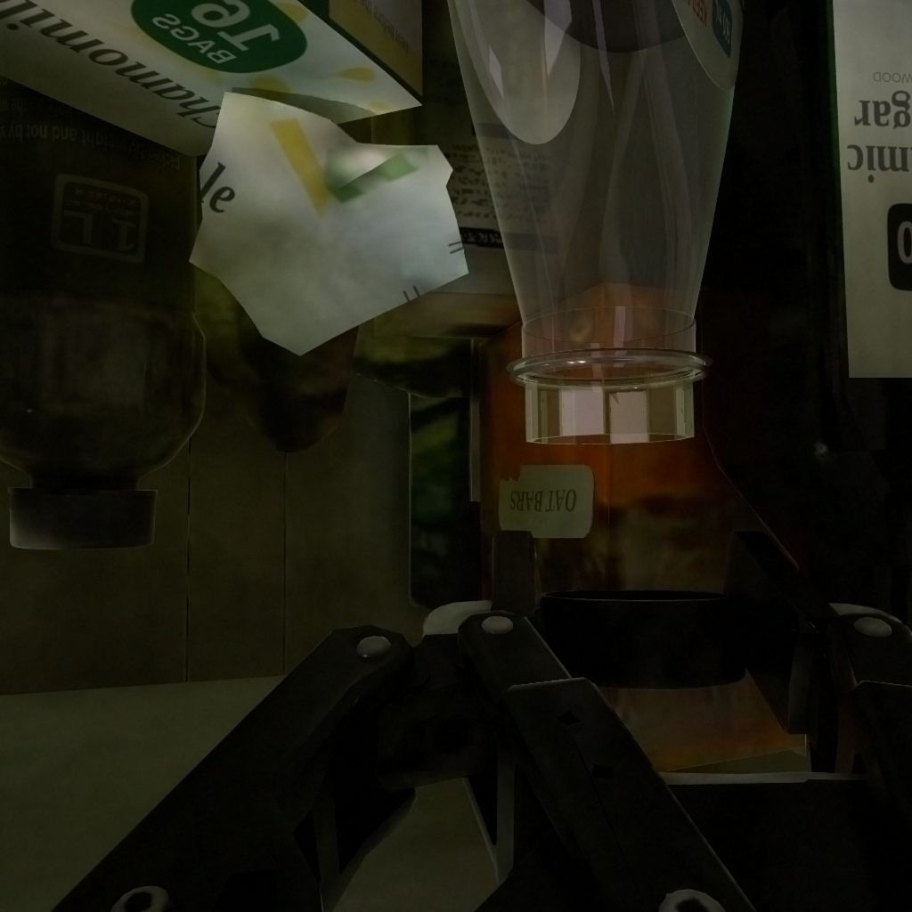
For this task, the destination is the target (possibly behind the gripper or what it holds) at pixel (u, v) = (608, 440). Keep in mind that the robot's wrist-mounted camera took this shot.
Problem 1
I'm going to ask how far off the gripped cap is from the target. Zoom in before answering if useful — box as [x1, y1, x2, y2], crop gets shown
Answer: [420, 370, 830, 780]
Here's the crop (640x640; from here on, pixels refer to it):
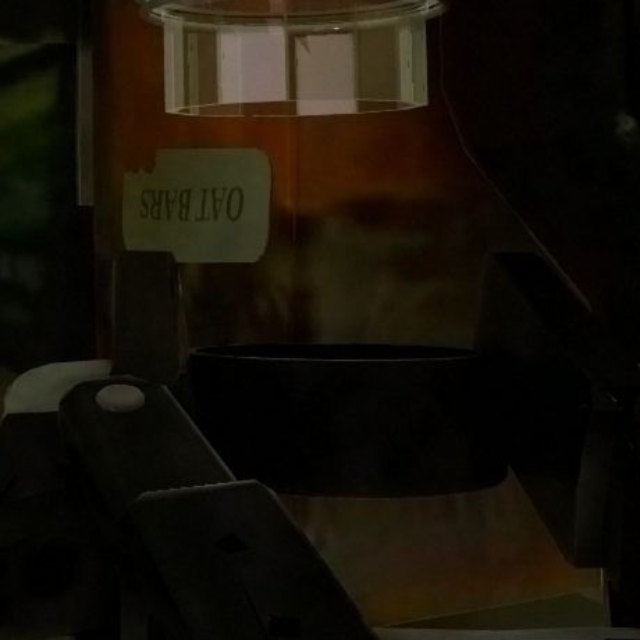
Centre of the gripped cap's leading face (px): [334, 348]
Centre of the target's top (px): [293, 110]
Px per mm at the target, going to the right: 7.8
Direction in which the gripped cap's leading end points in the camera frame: [-0.02, -0.99, 0.11]
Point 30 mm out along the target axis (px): [295, 342]
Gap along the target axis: 30 mm
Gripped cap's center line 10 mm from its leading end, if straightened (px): [335, 429]
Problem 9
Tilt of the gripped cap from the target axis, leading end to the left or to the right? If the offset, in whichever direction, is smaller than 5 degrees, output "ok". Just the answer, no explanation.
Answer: ok
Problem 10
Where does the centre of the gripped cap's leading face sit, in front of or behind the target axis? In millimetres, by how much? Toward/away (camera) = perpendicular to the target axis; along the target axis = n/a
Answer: Can't tell exactly from this view: probably between 13 mm in front and 1 mm in front. I'd look again from closer, or from another side.
